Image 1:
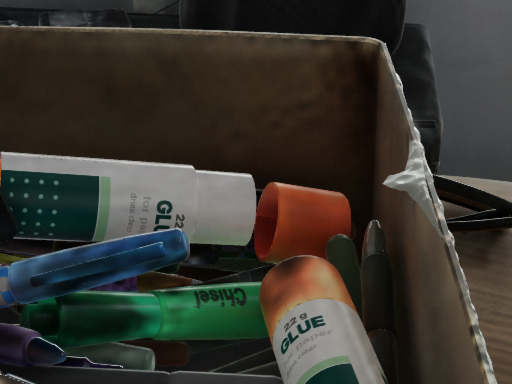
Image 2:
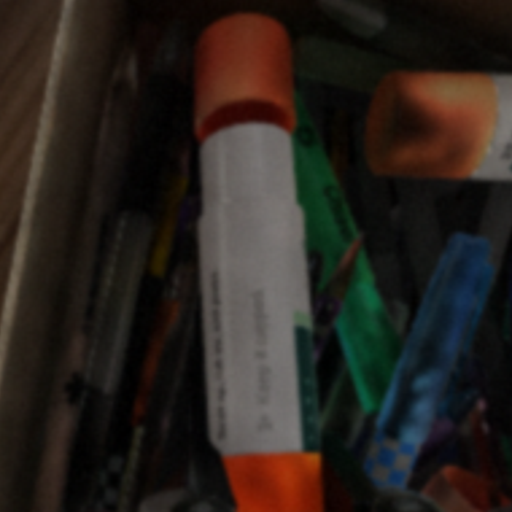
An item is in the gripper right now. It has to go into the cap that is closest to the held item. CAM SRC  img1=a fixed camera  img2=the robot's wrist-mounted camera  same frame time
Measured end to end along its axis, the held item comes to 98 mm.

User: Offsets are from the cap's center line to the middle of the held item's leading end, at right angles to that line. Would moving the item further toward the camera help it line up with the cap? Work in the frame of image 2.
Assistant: No

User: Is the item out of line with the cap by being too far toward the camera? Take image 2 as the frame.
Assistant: Yes

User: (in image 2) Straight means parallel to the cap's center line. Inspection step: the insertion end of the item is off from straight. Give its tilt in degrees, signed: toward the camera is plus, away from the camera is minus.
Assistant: 4.2°

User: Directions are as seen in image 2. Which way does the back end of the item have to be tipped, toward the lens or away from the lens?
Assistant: Toward the lens

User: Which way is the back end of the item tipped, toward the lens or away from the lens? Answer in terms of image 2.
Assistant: Away from the lens
